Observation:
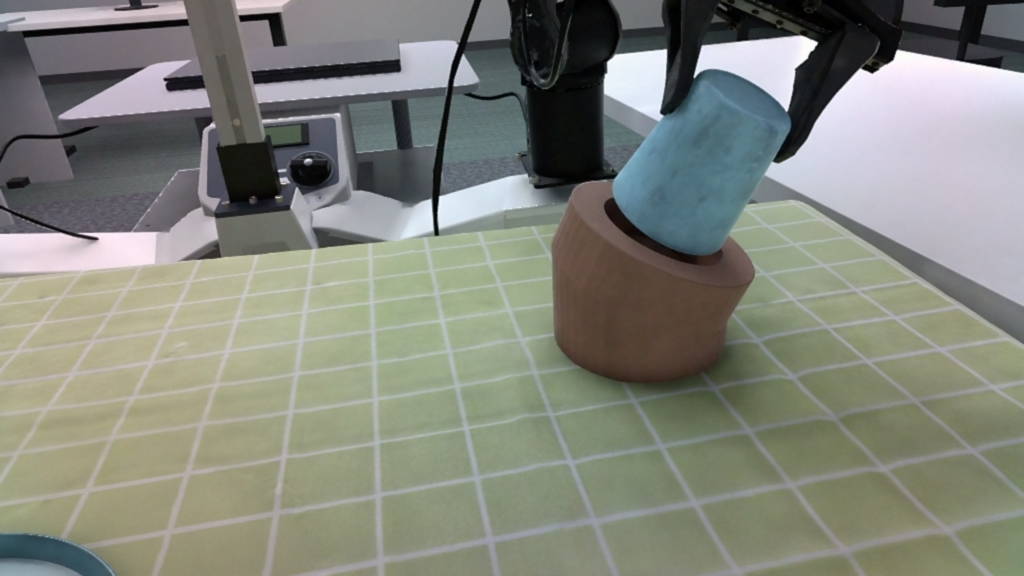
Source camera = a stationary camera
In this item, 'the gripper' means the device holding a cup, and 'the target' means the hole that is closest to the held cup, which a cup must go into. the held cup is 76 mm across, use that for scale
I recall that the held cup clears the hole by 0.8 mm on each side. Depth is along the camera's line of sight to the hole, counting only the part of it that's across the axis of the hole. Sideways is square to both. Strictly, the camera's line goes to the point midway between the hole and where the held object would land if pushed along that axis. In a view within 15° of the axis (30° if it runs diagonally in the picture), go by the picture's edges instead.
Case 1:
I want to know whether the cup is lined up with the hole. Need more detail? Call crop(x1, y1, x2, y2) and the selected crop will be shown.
crop(470, 30, 790, 350)
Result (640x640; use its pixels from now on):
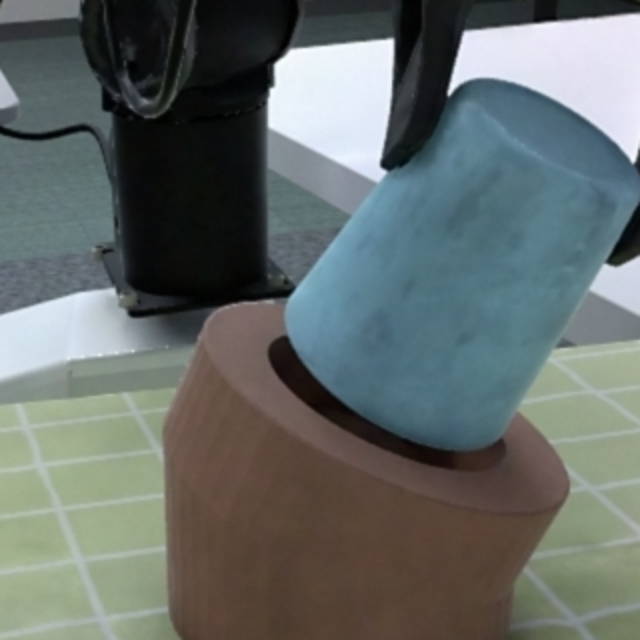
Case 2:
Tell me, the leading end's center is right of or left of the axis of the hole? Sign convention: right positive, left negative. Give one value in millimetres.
-2.4
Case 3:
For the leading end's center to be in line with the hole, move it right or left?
right
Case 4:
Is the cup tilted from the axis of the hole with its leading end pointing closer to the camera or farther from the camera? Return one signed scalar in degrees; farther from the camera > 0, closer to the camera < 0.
9
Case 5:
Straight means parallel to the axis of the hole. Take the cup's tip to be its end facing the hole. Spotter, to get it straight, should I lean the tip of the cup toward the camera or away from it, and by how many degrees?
Toward the camera, 9°
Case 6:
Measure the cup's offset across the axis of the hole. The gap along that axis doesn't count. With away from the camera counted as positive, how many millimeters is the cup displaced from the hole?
8.4 mm
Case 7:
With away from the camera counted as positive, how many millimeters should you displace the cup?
-8.4 mm
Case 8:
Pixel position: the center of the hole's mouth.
(387, 398)
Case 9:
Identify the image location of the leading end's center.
(396, 363)
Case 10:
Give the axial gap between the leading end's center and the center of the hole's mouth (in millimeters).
8.1 mm
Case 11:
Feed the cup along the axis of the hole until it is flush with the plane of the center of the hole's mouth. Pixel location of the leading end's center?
(384, 386)
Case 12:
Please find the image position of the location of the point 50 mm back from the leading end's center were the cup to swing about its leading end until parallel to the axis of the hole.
(473, 213)
